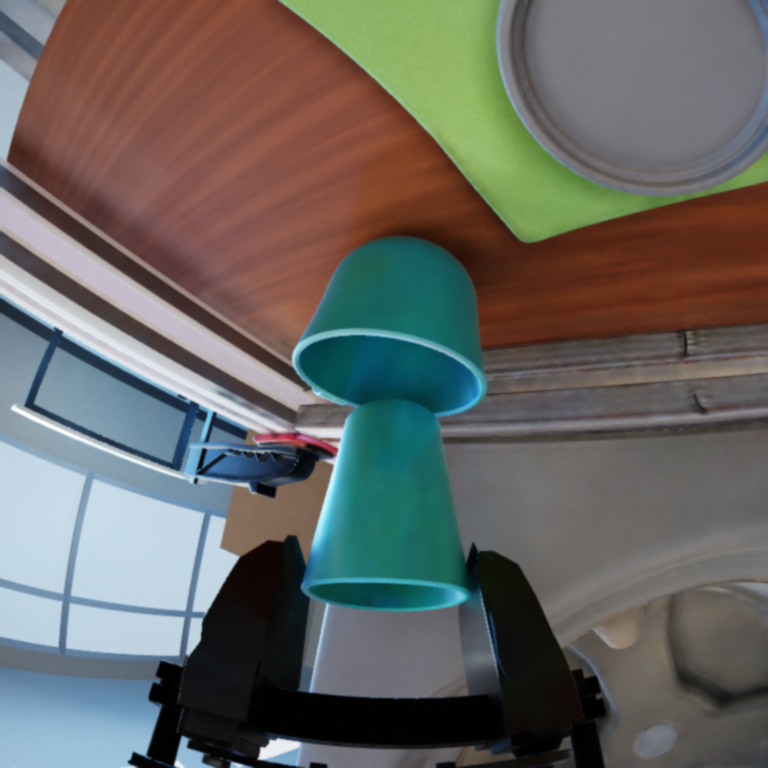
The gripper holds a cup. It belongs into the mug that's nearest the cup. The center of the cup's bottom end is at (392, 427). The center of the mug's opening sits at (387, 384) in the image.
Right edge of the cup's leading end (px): (439, 431)
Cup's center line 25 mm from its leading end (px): (389, 500)
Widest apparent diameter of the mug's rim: 184 px
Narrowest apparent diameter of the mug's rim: 74 px
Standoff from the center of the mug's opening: 9.7 mm
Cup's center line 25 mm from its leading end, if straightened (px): (378, 506)
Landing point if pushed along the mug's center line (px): (397, 399)
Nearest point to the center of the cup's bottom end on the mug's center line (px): (382, 414)

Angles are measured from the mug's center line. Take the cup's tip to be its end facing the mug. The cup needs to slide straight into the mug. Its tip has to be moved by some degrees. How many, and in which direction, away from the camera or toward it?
20 degrees, toward the camera.

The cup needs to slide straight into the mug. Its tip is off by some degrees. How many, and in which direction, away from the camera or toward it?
20 degrees, away from the camera.

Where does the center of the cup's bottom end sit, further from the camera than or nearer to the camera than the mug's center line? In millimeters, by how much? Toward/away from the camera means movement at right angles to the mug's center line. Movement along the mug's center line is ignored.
Further, 11.2 mm

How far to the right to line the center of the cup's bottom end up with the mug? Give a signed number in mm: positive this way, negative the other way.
-3.8

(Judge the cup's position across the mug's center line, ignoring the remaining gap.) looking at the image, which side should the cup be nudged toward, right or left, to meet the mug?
left

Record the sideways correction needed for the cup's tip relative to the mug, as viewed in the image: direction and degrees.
Right, 6°

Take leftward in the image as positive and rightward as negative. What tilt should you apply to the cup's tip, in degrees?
-6°
